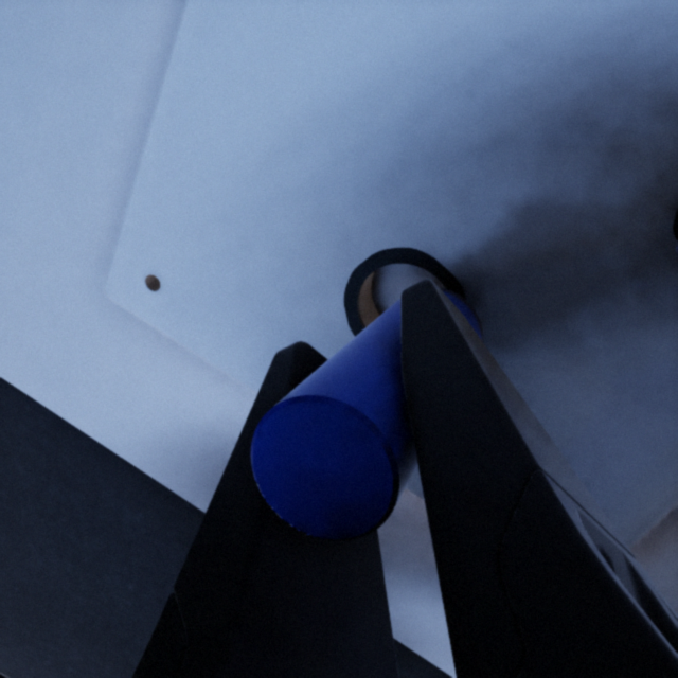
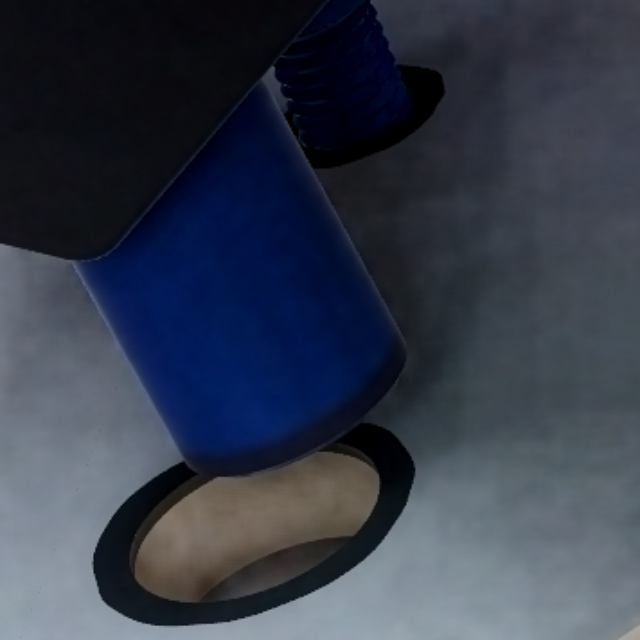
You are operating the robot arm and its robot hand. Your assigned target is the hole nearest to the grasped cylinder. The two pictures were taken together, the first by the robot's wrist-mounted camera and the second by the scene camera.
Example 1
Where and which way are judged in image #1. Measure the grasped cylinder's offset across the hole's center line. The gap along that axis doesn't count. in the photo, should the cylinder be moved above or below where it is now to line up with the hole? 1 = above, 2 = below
1
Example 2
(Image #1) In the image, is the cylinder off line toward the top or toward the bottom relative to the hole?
Toward the bottom
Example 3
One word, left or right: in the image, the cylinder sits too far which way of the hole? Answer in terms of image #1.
right
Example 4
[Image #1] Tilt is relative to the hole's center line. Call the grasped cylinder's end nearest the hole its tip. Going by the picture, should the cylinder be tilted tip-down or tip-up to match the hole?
tip-up
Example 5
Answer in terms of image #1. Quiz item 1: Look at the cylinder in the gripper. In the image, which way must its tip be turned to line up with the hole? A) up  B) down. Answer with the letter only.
A
